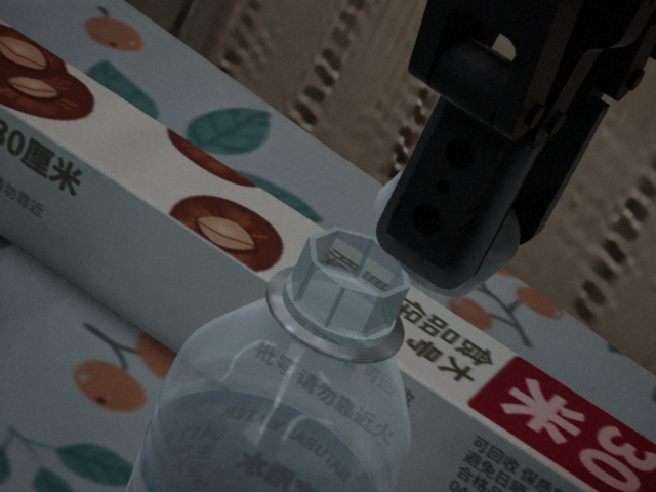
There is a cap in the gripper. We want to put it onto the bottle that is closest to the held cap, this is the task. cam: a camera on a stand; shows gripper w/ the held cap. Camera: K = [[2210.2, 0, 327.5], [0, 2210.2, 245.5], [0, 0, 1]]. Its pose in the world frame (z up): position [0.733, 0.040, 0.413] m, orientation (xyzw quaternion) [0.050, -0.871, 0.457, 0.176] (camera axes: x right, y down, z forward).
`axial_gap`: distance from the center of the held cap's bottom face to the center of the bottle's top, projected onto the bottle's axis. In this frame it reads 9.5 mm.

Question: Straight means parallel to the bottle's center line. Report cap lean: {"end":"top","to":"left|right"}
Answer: {"end":"top","to":"right"}
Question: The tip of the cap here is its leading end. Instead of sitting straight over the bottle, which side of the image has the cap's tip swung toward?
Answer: Left
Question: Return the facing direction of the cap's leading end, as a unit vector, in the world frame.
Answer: [0.29, -0.19, -0.94]
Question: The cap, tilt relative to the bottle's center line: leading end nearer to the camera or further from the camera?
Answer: further
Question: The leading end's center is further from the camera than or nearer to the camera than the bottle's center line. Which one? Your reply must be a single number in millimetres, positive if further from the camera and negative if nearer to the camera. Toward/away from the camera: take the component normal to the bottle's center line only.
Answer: 4.3
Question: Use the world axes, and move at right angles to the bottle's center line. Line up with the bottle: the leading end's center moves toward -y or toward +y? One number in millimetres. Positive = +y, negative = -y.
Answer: 0.3
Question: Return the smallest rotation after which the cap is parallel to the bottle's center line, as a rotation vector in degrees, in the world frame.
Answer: [11, 17, 0]
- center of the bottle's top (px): [359, 261]
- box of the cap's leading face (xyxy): [373, 183, 479, 298]
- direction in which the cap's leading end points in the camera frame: [-0.62, 0.54, 0.57]
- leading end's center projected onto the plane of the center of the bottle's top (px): [410, 274]
